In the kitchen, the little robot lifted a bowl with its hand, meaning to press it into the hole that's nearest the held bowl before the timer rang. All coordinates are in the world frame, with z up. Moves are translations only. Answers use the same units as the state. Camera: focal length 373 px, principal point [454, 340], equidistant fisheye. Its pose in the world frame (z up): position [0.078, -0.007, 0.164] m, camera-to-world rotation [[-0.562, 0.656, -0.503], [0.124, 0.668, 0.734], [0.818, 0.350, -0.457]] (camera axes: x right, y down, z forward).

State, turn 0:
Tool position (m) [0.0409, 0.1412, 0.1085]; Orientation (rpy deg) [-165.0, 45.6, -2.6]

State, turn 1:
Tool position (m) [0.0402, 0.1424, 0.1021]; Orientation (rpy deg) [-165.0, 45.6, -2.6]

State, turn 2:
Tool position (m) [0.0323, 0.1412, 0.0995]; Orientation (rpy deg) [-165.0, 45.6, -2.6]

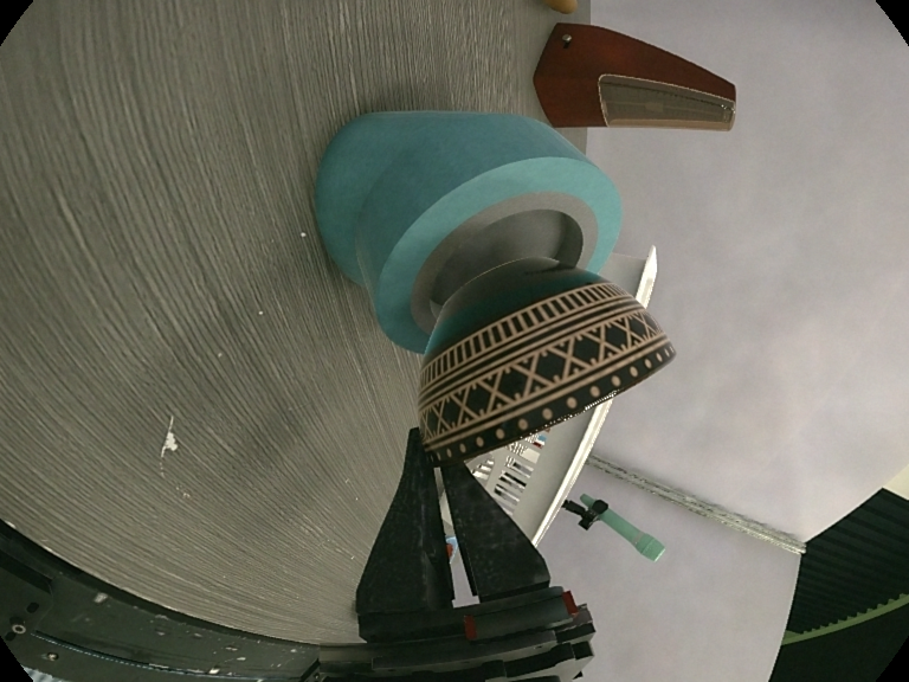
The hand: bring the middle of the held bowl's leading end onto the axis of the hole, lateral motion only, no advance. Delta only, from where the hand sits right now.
[-0.0106, 0.0070, 0.0052]
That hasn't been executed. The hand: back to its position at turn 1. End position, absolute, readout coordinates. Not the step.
[0.0402, 0.1424, 0.1021]
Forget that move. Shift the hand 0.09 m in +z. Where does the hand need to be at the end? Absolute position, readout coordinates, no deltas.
[0.0323, 0.1412, 0.1895]
